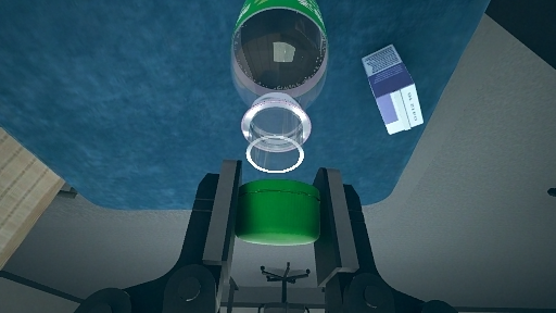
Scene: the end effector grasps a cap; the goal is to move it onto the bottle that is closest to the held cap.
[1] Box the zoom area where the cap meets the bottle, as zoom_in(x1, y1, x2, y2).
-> zoom_in(200, 80, 400, 280)
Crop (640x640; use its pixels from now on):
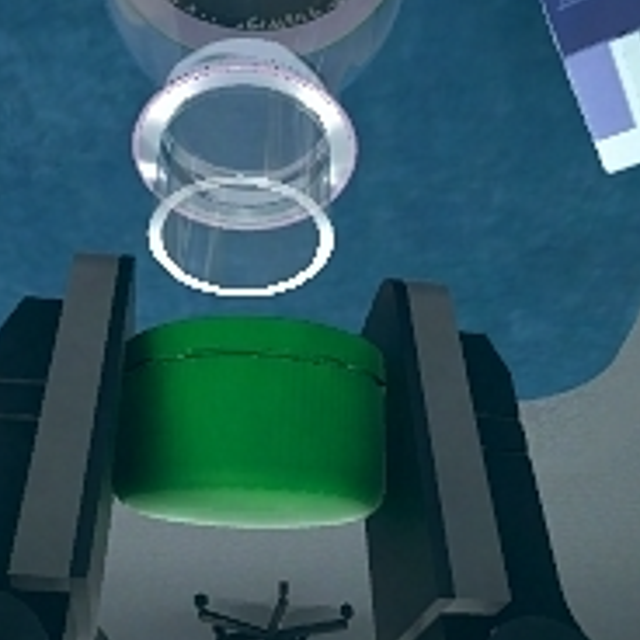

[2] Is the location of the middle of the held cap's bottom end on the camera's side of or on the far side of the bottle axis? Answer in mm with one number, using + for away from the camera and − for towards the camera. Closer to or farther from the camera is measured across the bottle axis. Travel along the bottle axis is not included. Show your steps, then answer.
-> Leading end at (252, 360), bottle at (240, 241)
Gap along the axis ≈ 19.9 mm
Pushed straight on, it lands at (255, 233)
Its miss has a component of 7.9 px towards the camera
Scale that way ≈ 4.87 px/mm
Offset = 7.9 / 4.87 = 1.6 mm
Answer: -1.6

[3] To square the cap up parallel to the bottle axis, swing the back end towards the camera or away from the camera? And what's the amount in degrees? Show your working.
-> If it were straight, the cap would be seen about 58° from end-on
It's seen about 73° from end-on
Its back end leans 73 - 58 = 15° away from the camera, so its leading end points towards the camera
Answer: towards, 15°
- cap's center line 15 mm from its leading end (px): (248, 492)
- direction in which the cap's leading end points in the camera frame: [0.03, -0.90, 0.43]
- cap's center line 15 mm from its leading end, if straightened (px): (248, 481)
